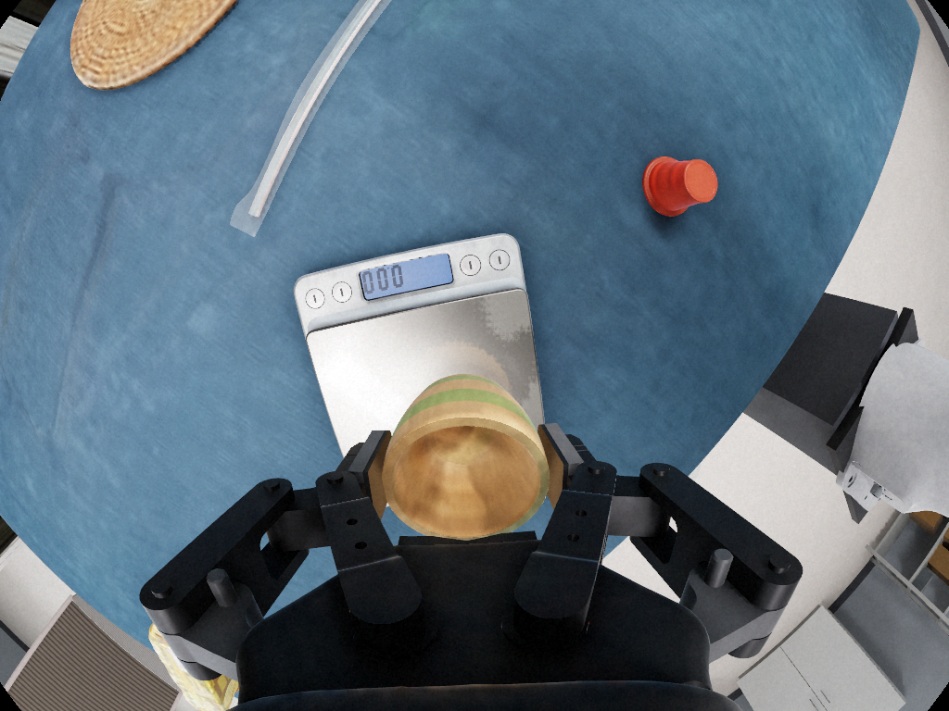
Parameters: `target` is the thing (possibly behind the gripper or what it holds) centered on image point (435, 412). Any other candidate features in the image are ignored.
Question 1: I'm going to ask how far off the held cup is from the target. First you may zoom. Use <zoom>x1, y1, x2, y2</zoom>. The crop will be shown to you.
<zoom>260, 181, 790, 711</zoom>
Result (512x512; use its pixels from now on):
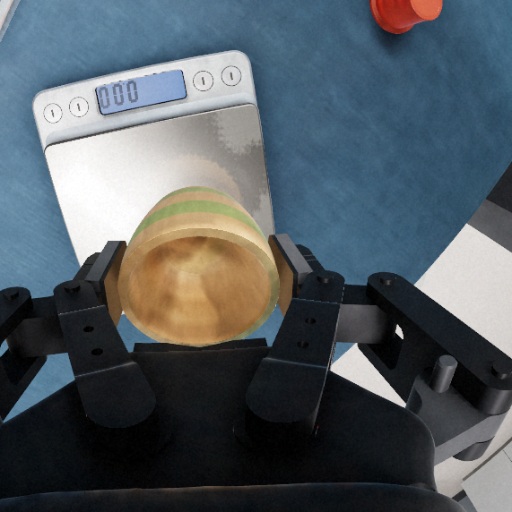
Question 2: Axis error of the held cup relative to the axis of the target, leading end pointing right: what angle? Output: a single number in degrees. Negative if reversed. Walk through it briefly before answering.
Leading end at [197, 232]
30 mm back along its center line: [198, 271]
If it were straight, that would be at [203, 265]
The difference has a component of 5.0 px left
At about 2.58 px/mm, that's 5.0 / 2.58 = 1.9 mm
Its back end leans asin(1.9 / 30) = 4° that way, so its leading end points right
Answer: +4
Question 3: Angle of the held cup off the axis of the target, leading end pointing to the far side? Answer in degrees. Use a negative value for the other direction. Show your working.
If it were straight, the held cup would be seen about 26° from end-on
It's seen about 31° from end-on
Its back end leans 31 - 26 = 5° to the far side, so its leading end points to the near side
Answer: -5
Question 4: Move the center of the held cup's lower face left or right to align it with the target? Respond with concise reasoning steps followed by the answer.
Leading end at [197, 232], target at [169, 223]
Gap along the axis ≈ 6.3 mm
Pushed straight on, it lands at [196, 226]
Its miss has a component of 26.7 px right
Scale that way ≈ 2.13 px/mm
Offset = 26.7 / 2.13 = 12.5 mm
Answer: Left
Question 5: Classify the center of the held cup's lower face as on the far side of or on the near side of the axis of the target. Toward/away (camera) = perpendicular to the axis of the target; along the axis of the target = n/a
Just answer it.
Far side
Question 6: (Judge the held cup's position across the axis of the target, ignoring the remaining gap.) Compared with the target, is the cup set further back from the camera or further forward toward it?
Further back
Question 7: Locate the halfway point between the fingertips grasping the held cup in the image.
[198, 262]
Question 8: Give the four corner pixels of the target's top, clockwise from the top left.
[40, 145], [258, 101], [281, 284], [99, 319]
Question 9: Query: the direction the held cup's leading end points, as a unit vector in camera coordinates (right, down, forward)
[-0.04, -0.37, 0.93]
